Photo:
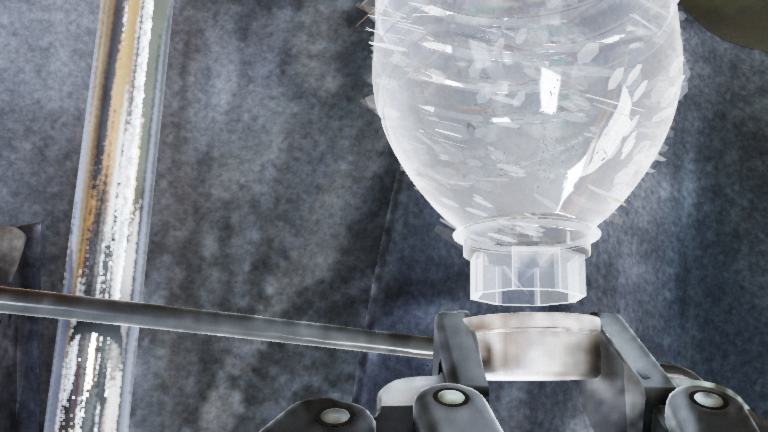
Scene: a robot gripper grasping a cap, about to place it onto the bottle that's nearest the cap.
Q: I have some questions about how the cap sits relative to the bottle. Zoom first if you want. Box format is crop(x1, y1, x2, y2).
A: crop(430, 222, 640, 432)
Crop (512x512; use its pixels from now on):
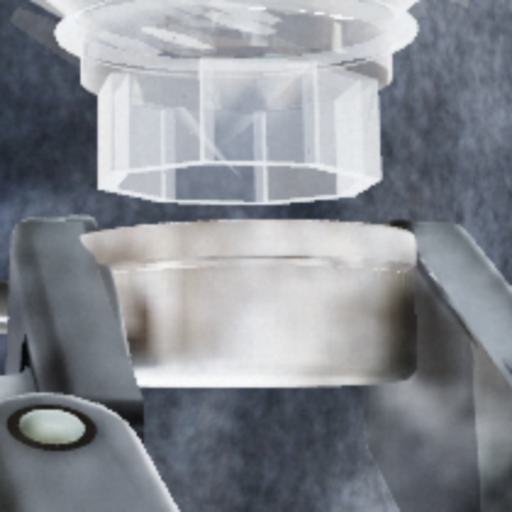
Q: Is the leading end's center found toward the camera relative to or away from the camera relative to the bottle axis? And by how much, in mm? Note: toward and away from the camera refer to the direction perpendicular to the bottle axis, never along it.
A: away, 7 mm
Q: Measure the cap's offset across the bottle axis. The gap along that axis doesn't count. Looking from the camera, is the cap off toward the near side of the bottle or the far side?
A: Far side
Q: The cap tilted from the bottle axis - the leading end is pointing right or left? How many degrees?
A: left, 1.2 degrees
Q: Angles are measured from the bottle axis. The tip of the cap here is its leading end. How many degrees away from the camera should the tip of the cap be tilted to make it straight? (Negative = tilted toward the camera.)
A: 1.6°
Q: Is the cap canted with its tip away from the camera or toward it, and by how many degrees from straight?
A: Tip toward the camera, 1.6°
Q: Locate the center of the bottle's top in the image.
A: [236, 184]
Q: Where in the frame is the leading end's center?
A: [241, 238]
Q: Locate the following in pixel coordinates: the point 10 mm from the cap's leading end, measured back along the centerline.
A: [246, 358]
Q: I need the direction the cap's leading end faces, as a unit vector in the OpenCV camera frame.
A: [0.00, -0.97, 0.24]
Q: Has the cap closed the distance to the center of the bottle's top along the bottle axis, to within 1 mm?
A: no
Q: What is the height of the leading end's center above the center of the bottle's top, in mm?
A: 4 mm
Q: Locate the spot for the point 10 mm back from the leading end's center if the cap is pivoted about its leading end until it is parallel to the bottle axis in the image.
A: [243, 358]
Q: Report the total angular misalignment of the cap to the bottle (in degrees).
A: 2.0 degrees
